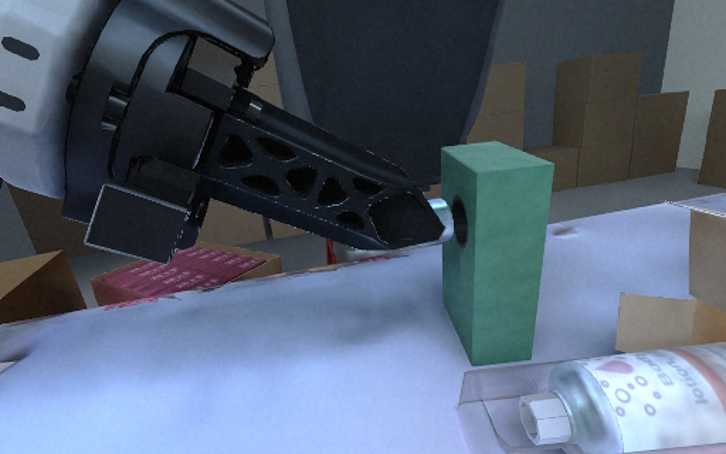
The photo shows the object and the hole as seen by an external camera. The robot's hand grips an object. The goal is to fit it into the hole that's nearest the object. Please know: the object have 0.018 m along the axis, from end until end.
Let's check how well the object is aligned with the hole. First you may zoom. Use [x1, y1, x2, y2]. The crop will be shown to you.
[360, 130, 510, 280]
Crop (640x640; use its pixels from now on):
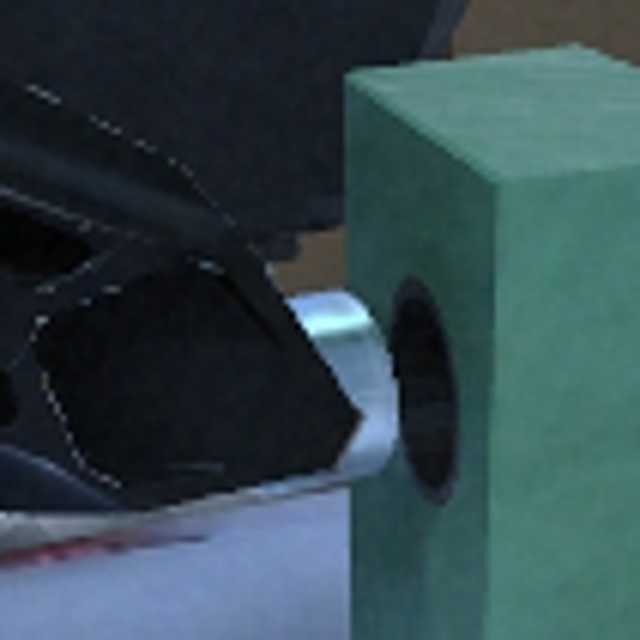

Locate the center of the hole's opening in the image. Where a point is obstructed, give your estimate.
(421, 391)

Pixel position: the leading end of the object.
(351, 382)

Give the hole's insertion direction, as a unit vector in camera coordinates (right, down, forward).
[0.99, -0.12, 0.01]

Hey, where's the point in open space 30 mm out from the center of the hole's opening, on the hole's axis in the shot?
(110, 428)

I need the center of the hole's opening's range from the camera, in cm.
14.5 cm

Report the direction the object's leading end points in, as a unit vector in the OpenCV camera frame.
[0.95, -0.19, 0.25]

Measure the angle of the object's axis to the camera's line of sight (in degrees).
62.7

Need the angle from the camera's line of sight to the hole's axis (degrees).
73.8

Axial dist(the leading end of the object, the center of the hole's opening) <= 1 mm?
no

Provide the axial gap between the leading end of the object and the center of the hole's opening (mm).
7.8

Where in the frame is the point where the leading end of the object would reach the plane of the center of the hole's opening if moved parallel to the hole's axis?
(435, 372)

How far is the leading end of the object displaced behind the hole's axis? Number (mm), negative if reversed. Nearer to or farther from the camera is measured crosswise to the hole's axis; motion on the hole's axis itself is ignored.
-5.0

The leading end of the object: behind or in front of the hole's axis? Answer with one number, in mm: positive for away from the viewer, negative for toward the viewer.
-5.0

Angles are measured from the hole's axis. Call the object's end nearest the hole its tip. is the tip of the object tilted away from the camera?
yes

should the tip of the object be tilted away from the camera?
no

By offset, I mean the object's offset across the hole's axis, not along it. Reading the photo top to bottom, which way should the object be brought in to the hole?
Toward the bottom
